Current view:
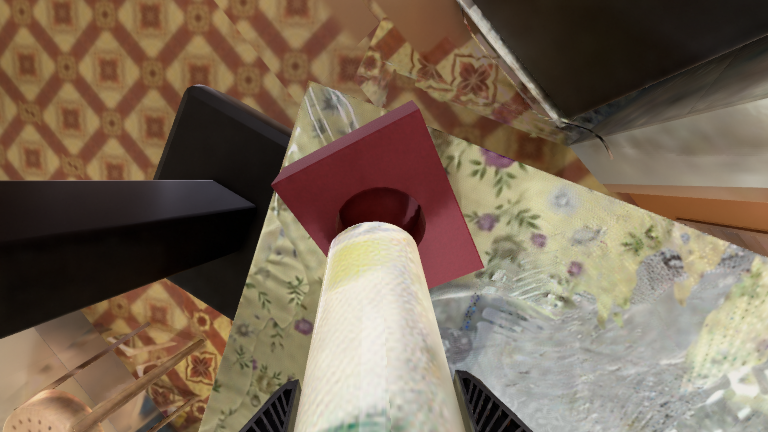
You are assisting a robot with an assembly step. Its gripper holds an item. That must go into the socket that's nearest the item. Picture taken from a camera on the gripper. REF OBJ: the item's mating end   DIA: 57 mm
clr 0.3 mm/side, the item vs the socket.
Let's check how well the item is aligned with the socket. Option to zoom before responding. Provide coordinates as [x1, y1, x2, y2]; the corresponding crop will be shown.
[150, 92, 490, 432]
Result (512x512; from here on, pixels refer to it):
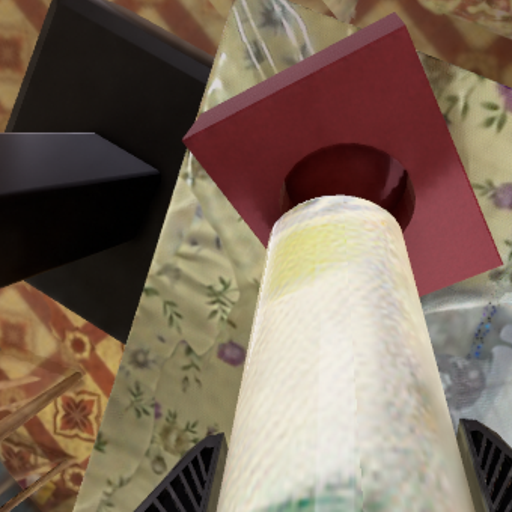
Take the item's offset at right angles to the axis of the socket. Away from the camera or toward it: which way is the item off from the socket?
away
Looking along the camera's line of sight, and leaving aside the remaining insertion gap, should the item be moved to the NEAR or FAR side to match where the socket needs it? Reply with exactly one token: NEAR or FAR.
NEAR
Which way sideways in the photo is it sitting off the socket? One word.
left
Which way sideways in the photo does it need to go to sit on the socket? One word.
right
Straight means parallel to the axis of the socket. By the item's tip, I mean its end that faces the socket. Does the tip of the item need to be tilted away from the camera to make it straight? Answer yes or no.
yes
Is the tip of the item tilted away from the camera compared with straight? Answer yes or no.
no
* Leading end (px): (336, 240)
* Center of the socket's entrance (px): (347, 205)
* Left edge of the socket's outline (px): (279, 207)
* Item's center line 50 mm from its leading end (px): (340, 353)
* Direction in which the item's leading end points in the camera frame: [-0.05, -0.65, 0.76]
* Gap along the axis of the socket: 9.2 mm
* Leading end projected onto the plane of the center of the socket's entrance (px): (336, 227)
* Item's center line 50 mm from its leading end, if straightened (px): (337, 337)
